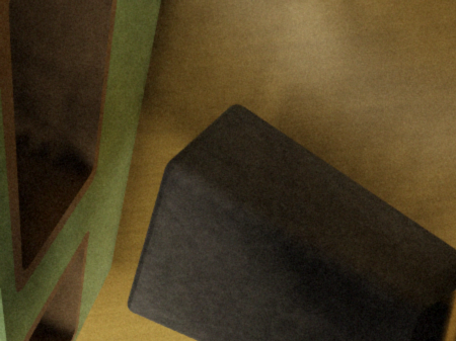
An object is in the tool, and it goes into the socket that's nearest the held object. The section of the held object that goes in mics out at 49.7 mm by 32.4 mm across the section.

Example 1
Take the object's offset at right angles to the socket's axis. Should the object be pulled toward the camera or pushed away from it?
pulled

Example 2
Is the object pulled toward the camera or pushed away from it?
pushed

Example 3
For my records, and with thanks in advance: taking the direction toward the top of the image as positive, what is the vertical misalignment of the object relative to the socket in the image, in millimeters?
-10 mm

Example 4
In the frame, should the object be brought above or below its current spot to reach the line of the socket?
Above

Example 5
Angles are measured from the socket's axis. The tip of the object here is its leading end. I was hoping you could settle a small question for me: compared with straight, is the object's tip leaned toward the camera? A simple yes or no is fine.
No

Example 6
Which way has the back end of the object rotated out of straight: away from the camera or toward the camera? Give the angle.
Toward the camera, 9.0°

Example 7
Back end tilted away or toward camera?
toward

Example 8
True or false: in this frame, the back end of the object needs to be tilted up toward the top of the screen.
True
